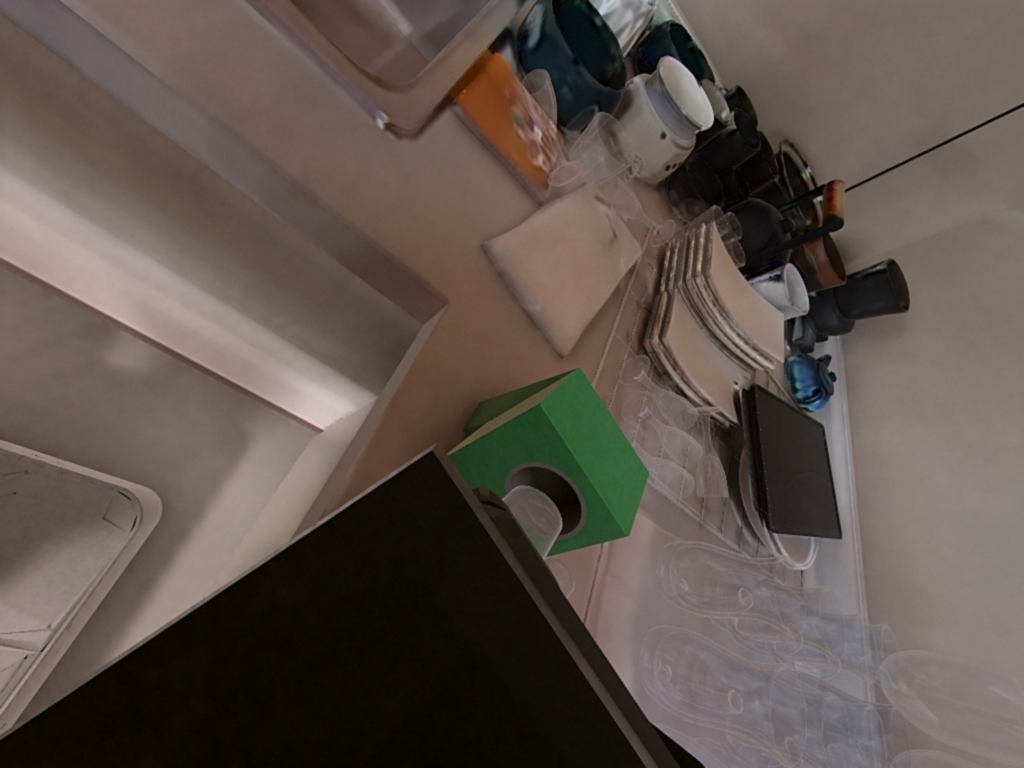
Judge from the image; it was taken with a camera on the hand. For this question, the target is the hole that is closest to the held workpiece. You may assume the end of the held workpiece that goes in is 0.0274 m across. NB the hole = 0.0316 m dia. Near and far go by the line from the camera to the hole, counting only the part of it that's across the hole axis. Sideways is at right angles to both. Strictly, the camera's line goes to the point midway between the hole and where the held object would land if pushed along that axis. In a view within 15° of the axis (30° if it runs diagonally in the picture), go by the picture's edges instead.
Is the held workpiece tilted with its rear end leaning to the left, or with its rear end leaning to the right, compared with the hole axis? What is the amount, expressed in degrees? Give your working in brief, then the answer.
Leading end at [536, 509]
10 mm back along its center line: [522, 526]
If it were straight, that would be at [525, 525]
The difference has a component of 1.6 px to the left
At about 2.7 px/mm, that's 1.6 / 2.7 = 0.6 mm
Its rear end leans asin(0.6 / 10) = 3° that way, so its leading end points to the right
So: left, 3 deg
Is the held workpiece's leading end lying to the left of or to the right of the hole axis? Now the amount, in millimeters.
left, 0.5 mm
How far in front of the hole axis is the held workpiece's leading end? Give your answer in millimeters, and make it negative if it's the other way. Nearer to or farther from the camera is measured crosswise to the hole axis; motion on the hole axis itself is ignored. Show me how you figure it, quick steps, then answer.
Leading end at [536, 509], hole at [543, 501]
Gap along the axis ≈ 2.2 mm
Pushed straight in, it lands at [538, 506]
Its miss has a component of 6.9 px away from the viewer
Scale that way ≈ 1.83 px/mm
Offset = 6.9 / 1.83 = 3.8 mm
So: -3.8
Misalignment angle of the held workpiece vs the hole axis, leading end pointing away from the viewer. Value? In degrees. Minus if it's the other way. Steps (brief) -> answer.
Leading end at [536, 509]
10 mm back along its center line: [522, 526]
If it were straight, that would be at [525, 525]
The difference has a component of 2.8 px away from the viewer
At about 1.84 px/mm, that's 2.8 / 1.84 = 1.5 mm
Its rear end leans asin(1.5 / 10) = 9° that way, so its leading end points toward the viewer
So: -9
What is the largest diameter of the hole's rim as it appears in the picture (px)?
81 px
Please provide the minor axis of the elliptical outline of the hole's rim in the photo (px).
58 px
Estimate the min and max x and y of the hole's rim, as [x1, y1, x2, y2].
[508, 466, 581, 535]
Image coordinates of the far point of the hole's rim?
[527, 524]
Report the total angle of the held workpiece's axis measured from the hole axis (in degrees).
9 deg
